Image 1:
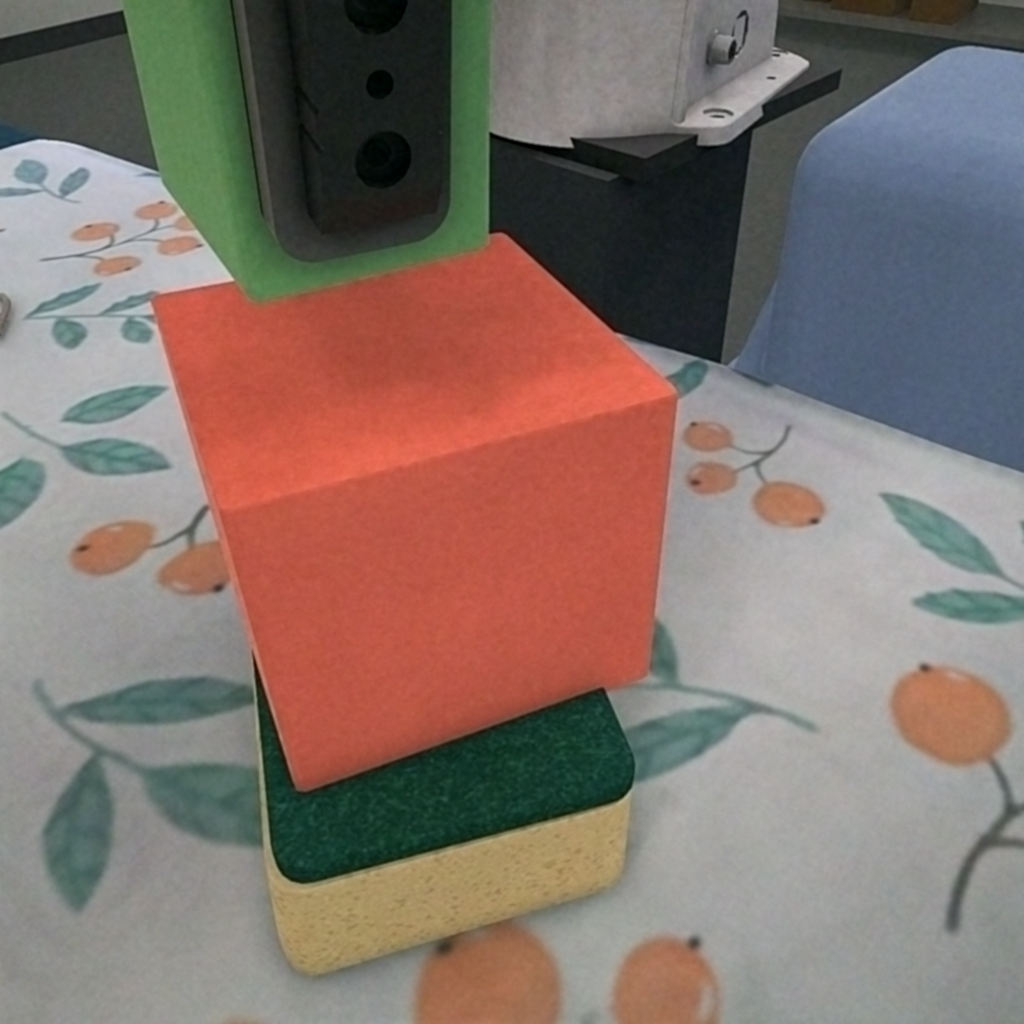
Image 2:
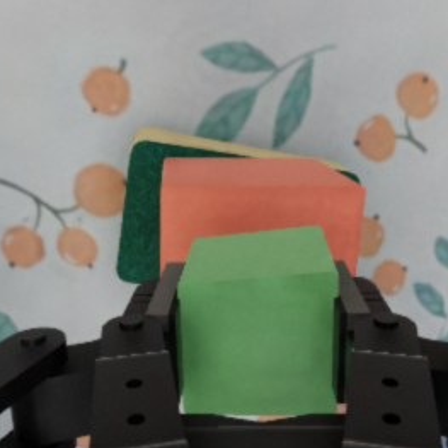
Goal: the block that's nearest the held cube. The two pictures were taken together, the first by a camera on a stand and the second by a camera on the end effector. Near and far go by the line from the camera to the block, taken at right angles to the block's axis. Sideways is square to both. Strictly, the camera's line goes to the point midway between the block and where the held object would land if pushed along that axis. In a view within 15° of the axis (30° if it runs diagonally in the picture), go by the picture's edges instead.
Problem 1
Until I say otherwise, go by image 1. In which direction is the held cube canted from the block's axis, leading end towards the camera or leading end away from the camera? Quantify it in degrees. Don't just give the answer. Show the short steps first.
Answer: Leading end at (321, 216)
10 mm back along its center line: (312, 150)
If it were straight, that would be at (311, 146)
The difference has a component of 3.0 px towards the camera
At about 2.43 px/mm, that's 3.0 / 2.43 = 1.2 mm
Its tail end leans asin(1.2 / 10) = 7° that way, so its leading end points away from the camera
So: Away, 7 deg
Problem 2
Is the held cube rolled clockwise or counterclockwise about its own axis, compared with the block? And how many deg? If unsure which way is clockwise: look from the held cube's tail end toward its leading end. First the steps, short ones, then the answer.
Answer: Across its leading end, its midline runs from (191, 244) to (441, 190)
Matched to the block, that would run from (190, 241) to (443, 193)
So it's rolled about 3° counterclockwise
So: Counterclockwise, 3 deg
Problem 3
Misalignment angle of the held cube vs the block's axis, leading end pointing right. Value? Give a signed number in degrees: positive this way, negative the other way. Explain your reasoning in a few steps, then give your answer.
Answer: Leading end at (321, 216)
10 mm back along its center line: (312, 150)
If it were straight, that would be at (311, 146)
The difference has a component of 1.4 px right
At about 7.32 px/mm, that's 1.4 / 7.32 = 0.2 mm
Its tail end leans asin(0.2 / 10) = 1° that way, so its leading end points left
So: -1
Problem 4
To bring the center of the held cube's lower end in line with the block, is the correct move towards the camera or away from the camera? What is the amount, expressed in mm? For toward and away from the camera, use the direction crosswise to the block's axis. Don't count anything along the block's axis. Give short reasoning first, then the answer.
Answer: Image 1: leading end at (321, 216), block at (391, 338)
Image 2: leading end at (257, 287), block at (260, 286)
Let g be the gap along the axis, d the offset away from image 1's camera, and s the offset to the right in image 1
s ≈ -8.2 mm
In image 1 it looks 18.3 mm out along the axis: 0.88 g + 0.48 d + 0.01 s = 18.3
In image 2 it looks -0.9 mm across the axis (right is positive): 0.8 d - 0.6 s = -0.9
Solving: g = 24.9 mm, d = -7.3 mm
So: Away, 7.3 mm
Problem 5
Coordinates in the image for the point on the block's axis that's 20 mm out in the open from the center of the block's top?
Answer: (378, 224)
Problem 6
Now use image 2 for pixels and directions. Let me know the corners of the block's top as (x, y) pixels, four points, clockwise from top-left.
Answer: (159, 183), (367, 186), (348, 377), (158, 382)
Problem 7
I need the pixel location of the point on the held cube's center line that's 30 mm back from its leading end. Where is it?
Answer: (260, 330)
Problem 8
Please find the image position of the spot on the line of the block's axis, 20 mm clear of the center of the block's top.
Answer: (270, 310)
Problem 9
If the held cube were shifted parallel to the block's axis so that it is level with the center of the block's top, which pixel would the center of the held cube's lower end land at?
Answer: (246, 260)
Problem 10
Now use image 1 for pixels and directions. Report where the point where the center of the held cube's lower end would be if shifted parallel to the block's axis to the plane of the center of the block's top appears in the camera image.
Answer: (344, 365)
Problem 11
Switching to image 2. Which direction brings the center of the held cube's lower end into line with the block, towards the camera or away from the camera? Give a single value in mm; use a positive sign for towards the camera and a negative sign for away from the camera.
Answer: -10.8
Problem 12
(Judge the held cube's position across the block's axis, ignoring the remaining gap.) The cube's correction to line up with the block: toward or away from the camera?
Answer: Away
